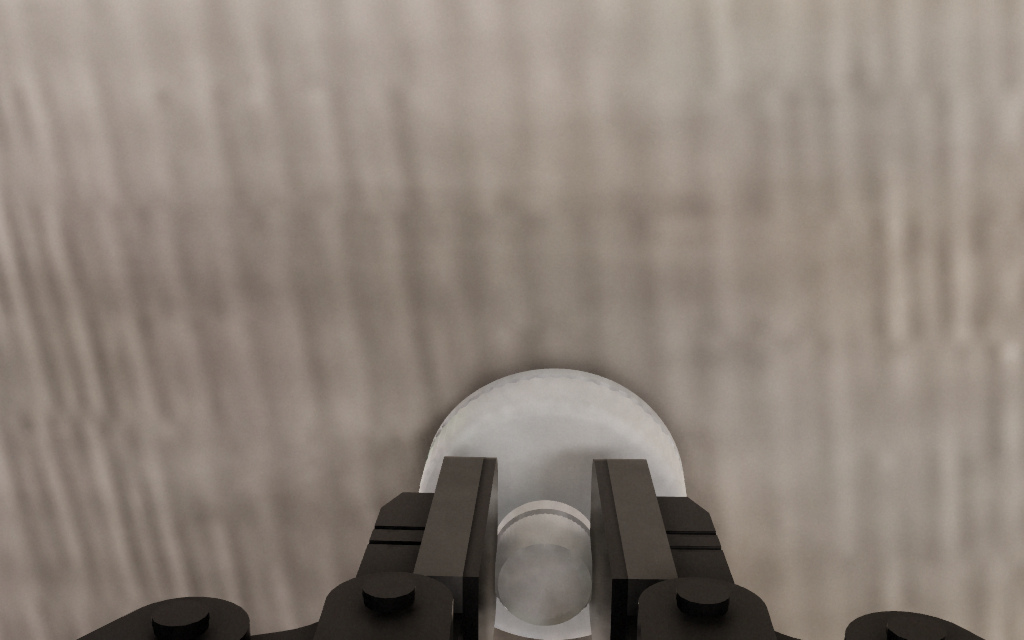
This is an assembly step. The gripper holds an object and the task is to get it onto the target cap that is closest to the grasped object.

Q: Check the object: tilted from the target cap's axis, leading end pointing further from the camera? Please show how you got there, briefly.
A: Leading end at (545, 547)
10 mm back along its center line: (544, 584)
If it were straight, that would be at (543, 586)
The difference has a component of 2.0 px nearer to the camera
At about 6.88 px/mm, that's 2.0 / 6.88 = 0.3 mm
Its back end leans asin(0.3 / 10) = 2° that way, so its leading end points further from the camera
Answer: yes
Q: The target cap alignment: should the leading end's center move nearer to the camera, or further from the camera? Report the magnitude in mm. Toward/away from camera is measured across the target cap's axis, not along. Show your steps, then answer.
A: Leading end at (545, 547), target cap at (550, 528)
Gap along the axis ≈ 5.5 mm
Pushed straight on, it lands at (546, 527)
Its miss has a component of 0.7 px nearer to the camera
Scale that way ≈ 6.4 px/mm
Offset = 0.7 / 6.4 = 0.1 mm
Answer: further, 0.1 mm
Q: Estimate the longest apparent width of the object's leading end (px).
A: 105 px
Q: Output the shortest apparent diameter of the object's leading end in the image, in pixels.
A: 92 px
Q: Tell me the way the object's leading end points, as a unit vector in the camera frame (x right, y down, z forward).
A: [0.04, -0.30, 0.95]
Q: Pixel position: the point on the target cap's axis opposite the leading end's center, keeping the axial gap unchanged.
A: (549, 548)
